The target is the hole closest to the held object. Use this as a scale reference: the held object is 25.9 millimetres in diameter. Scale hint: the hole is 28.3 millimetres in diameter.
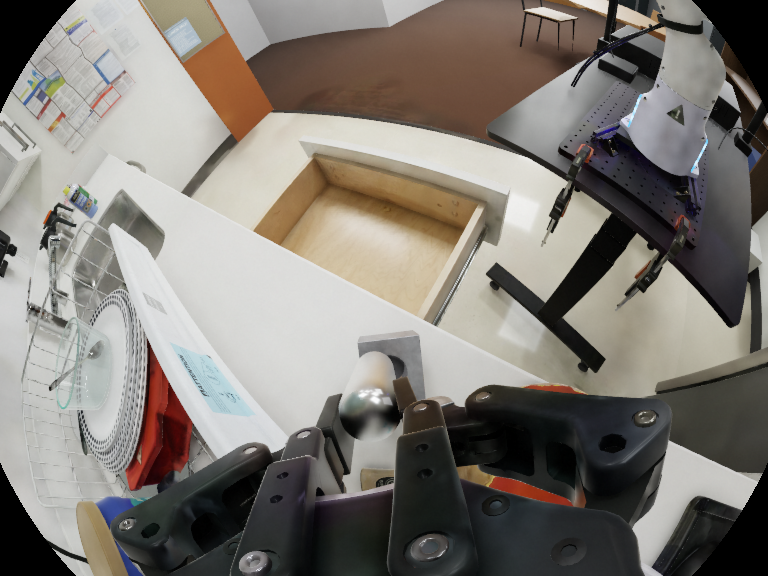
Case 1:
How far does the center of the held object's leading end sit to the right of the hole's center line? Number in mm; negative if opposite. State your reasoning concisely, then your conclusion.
Leading end at (374, 369), hole at (388, 373)
Gap along the axis ≈ 16.3 mm
Pushed straight in, it lands at (374, 364)
Its miss has a component of 14.2 px left
Scale that way ≈ 1.34 px/mm
Offset = 14.2 / 1.34 = 10.6 mm
So: -10.6
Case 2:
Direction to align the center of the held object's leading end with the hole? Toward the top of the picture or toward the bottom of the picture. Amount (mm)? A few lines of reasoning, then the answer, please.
Leading end at (374, 369), hole at (388, 373)
Gap along the axis ≈ 16.3 mm
Pushed straight in, it lands at (374, 364)
Its miss has a component of 9.3 px toward the top of the picture
Scale that way ≈ 1.29 px/mm
Offset = 9.3 / 1.29 = 7.2 mm
So: 7.2 mm down
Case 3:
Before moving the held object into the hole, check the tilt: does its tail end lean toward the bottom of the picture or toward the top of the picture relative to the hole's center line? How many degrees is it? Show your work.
Leading end at (374, 369)
50 mm back along its center line: (372, 389)
If it were straight, that would be at (375, 391)
The difference has a component of 1.9 px toward the top of the picture
At about 1.8 px/mm, that's 1.9 / 1.8 = 1.1 mm
Its tail end leans asin(1.1 / 50) = 1° that way, so its leading end points toward the bottom of the picture
So: 1 degree up
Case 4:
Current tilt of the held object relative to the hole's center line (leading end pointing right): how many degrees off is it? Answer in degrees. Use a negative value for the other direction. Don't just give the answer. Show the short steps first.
Leading end at (374, 369)
50 mm back along its center line: (372, 389)
If it were straight, that would be at (375, 391)
The difference has a component of 2.6 px left
At about 1.93 px/mm, that's 2.6 / 1.93 = 1.3 mm
Its tail end leans asin(1.3 / 50) = 1° that way, so its leading end points right
So: 1
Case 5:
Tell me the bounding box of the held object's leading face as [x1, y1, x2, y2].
[356, 351, 393, 387]
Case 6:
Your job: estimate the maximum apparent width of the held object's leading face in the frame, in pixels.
37
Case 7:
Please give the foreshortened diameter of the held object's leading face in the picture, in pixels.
36
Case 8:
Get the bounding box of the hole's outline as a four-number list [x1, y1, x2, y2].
[369, 355, 407, 391]
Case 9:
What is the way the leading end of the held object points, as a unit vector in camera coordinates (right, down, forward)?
[-0.01, 0.07, 1.00]
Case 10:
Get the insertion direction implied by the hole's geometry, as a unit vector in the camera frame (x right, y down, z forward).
[-0.04, 0.05, 1.00]
